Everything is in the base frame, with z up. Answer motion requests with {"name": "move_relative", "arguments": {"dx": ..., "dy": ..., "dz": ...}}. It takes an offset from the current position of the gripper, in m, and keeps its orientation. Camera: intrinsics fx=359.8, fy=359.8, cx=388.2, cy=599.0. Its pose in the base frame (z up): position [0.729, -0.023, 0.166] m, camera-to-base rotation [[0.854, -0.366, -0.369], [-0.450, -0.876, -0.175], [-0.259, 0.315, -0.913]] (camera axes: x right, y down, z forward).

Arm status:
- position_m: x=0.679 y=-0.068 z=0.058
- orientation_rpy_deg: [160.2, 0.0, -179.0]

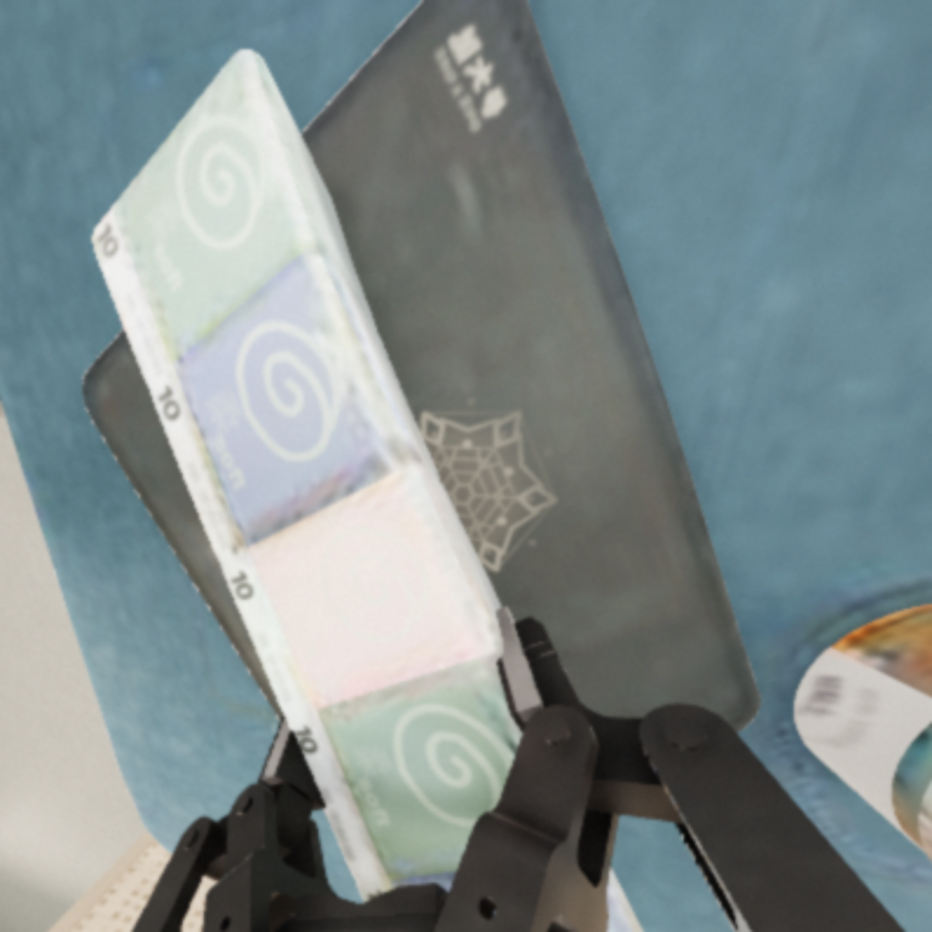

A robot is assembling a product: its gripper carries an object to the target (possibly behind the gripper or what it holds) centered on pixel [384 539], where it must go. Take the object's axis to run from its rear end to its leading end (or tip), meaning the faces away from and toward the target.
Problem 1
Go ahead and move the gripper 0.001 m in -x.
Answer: {"name": "move_relative", "arguments": {"dx": -0.001, "dy": 0.000, "dz": 0.000}}
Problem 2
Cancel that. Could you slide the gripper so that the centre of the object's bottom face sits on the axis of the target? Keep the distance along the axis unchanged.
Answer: {"name": "move_relative", "arguments": {"dx": -0.004, "dy": 0.016, "dz": 0.000}}
